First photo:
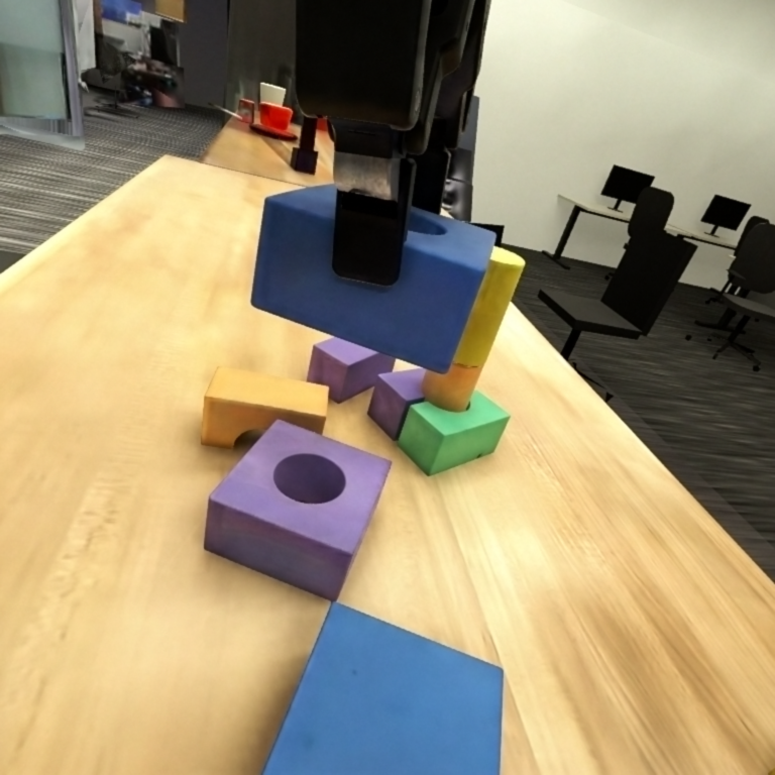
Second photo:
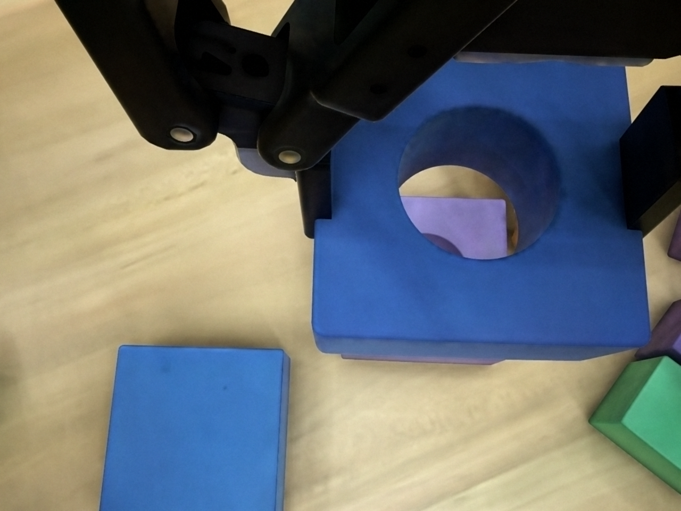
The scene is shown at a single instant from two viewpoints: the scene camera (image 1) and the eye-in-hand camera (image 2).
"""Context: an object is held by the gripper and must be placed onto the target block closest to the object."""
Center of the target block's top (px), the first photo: (310, 476)
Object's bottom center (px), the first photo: (373, 308)
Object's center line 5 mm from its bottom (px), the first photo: (376, 297)
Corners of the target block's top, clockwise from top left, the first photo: (277, 416), (393, 460), (354, 555), (206, 496)
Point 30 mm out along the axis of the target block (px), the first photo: (320, 432)
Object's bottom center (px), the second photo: (450, 227)
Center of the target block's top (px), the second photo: (425, 273)
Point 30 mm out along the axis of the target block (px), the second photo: (434, 256)
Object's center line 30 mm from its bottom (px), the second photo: (471, 191)
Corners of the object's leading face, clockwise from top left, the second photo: (325, 106), (572, 113), (589, 363), (314, 354)
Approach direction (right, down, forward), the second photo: [0.00, 0.26, 0.97]
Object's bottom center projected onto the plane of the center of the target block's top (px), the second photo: (412, 297)
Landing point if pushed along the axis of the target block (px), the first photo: (326, 491)
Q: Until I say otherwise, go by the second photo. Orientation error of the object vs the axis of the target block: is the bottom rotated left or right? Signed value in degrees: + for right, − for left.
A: 0
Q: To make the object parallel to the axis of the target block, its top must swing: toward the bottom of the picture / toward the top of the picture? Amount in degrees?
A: 0°
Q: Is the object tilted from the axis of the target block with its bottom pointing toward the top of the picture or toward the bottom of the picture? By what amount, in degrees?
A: 0°
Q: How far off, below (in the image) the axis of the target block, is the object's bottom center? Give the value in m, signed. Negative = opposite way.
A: 0.0114
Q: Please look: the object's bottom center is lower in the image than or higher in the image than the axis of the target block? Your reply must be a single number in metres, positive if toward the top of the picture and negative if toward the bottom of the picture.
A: -0.0114
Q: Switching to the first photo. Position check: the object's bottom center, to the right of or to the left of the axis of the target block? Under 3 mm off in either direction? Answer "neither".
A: Right
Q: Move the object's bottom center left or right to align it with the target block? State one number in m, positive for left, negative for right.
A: 0.0100
